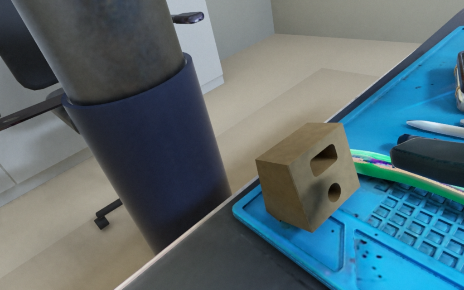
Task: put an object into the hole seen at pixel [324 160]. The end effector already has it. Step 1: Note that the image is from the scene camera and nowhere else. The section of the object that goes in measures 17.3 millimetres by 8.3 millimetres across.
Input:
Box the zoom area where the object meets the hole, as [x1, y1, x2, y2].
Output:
[254, 70, 464, 280]
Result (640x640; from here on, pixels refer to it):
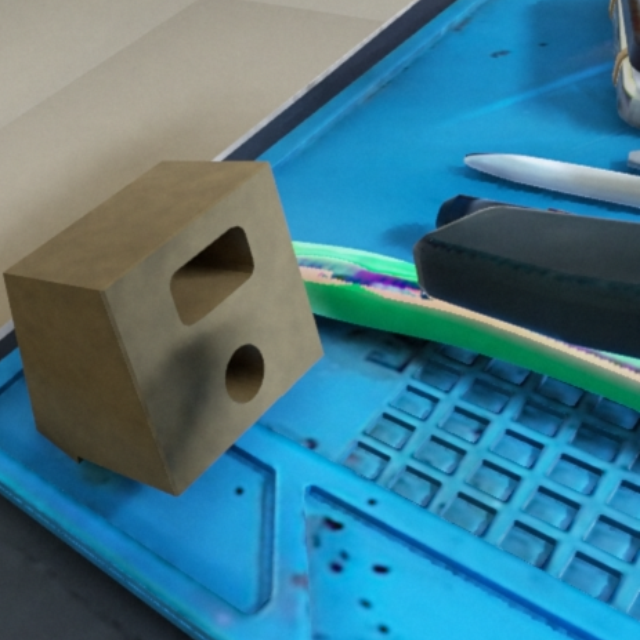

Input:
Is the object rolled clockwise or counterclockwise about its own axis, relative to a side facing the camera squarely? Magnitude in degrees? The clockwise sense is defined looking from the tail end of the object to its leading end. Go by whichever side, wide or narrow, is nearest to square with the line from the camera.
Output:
counterclockwise, 30°

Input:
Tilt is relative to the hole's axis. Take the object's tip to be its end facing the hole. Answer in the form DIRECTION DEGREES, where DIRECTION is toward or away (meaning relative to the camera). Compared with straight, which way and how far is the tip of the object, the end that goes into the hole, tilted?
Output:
away 6

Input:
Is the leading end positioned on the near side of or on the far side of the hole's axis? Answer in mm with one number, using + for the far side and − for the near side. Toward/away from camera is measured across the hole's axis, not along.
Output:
0.6

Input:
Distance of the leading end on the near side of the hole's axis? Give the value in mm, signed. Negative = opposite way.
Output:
-0.6

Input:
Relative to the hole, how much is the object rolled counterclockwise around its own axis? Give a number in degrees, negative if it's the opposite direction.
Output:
-5

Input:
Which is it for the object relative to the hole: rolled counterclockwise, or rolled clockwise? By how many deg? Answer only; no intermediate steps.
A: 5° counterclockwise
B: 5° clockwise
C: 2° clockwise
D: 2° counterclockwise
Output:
B

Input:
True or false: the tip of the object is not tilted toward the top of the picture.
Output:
False

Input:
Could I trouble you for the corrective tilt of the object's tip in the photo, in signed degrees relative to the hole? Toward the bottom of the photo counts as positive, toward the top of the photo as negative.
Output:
+5°

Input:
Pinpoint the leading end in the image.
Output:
(435, 252)

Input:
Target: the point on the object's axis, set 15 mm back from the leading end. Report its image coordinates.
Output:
(562, 274)

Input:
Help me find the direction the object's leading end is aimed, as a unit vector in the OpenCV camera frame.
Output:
[-0.44, -0.14, 0.89]

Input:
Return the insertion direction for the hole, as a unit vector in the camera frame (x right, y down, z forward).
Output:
[-0.54, -0.07, 0.84]

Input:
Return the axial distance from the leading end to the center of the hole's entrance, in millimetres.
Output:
33.3 mm

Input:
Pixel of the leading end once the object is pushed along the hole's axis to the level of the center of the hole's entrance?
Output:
(220, 233)

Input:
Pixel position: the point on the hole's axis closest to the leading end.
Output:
(426, 305)
